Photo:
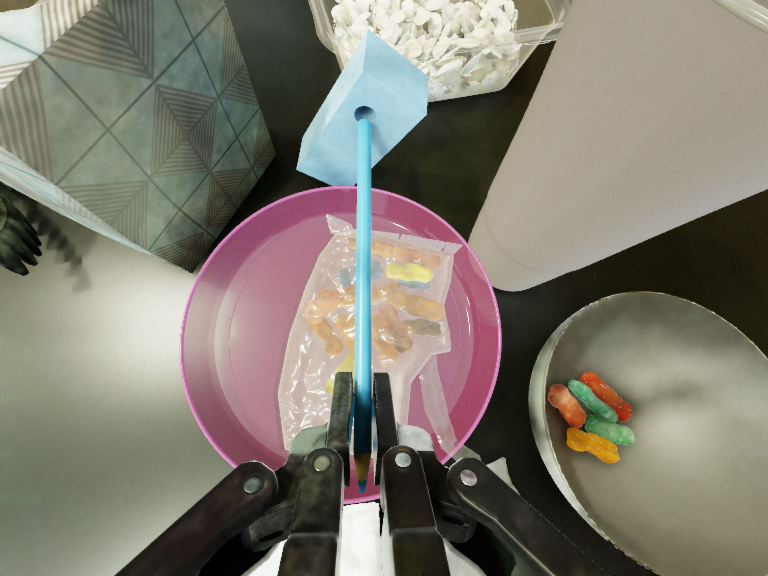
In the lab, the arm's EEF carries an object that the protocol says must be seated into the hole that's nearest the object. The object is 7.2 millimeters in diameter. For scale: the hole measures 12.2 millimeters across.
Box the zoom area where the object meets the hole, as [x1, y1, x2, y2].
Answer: [310, 70, 410, 170]
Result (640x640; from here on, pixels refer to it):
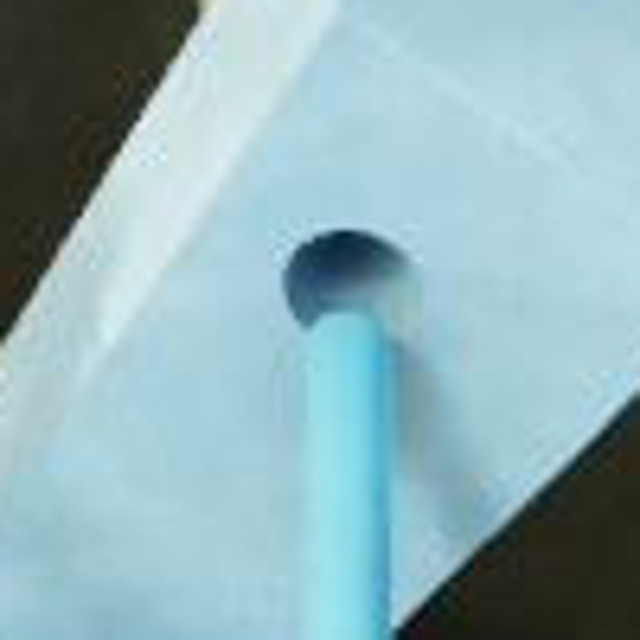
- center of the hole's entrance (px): [354, 291]
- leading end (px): [349, 339]
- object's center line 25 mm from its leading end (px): [348, 579]
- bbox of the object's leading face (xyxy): [307, 304, 391, 372]
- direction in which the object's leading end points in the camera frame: [-0.01, -0.95, 0.31]
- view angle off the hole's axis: 44°
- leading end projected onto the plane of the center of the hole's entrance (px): [352, 312]
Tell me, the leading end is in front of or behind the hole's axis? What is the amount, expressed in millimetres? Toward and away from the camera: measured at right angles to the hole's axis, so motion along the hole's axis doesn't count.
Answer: behind, 2.2 mm
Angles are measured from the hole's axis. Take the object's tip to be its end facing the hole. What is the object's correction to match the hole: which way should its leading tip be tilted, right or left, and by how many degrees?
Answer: Right, 5 degrees
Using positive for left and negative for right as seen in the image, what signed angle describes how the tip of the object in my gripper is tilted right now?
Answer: 5°
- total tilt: 5°
